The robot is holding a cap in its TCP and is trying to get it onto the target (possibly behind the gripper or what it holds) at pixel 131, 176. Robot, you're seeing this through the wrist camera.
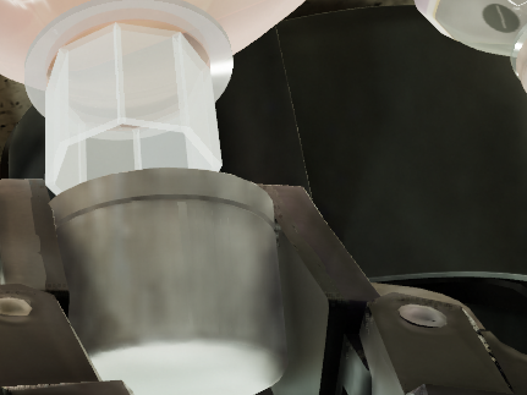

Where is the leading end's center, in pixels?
(154, 215)

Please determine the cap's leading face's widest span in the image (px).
234

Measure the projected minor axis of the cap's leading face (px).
96

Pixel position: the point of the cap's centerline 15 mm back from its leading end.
(162, 318)

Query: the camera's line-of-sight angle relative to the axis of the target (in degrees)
51

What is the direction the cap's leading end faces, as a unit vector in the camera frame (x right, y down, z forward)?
[0.00, -0.88, 0.48]

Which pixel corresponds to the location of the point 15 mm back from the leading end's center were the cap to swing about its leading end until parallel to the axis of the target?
(161, 307)

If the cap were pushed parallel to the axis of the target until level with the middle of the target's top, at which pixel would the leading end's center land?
(147, 139)

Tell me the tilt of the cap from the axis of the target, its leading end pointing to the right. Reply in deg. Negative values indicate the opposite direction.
0

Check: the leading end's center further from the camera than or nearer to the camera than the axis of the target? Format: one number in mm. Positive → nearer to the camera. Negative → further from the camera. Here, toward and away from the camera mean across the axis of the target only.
8

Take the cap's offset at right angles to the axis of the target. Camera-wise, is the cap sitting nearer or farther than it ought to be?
nearer

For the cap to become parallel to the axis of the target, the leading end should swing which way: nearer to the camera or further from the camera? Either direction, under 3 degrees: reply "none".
further
